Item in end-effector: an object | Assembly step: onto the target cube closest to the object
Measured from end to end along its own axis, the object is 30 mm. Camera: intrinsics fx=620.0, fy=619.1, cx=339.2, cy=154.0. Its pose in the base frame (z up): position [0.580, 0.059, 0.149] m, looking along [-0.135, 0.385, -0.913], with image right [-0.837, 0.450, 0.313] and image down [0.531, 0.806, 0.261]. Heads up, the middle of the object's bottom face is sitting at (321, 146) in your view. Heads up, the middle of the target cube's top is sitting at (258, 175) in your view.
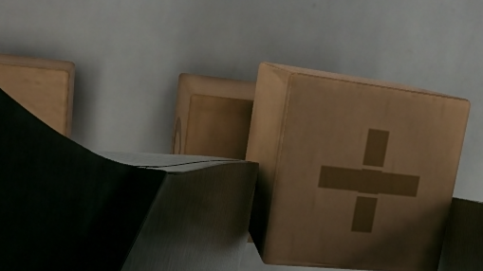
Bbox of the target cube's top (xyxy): [173, 92, 340, 247]
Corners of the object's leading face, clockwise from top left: (258, 60), (403, 83), (377, 222), (237, 210)
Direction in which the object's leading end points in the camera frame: [-0.28, -0.19, 0.94]
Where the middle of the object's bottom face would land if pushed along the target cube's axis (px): (317, 142)
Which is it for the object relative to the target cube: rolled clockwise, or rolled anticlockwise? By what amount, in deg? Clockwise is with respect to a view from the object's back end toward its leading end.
Clockwise, 1.2 degrees
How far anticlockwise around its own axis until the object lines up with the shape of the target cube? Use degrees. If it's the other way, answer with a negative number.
1.2
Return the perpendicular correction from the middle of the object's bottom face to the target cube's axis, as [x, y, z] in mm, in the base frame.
[13.8, -0.8, 0.0]
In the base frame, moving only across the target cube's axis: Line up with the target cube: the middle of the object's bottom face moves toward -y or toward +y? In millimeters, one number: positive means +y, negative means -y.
-0.8
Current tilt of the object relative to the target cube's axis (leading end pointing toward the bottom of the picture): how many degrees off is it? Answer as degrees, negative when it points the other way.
4.1
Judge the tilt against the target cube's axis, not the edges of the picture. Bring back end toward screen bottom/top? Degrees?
Toward screen bottom, 4.1°
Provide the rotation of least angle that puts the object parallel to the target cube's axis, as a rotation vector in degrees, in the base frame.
[-4, 0, 0]
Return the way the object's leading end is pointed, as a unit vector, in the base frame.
[0.00, 0.08, -1.00]
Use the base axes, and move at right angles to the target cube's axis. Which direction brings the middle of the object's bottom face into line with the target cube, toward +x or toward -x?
+x
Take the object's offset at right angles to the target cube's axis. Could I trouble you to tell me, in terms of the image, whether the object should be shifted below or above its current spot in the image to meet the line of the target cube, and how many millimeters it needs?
Below, 5.9 mm
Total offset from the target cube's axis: 13.8 mm
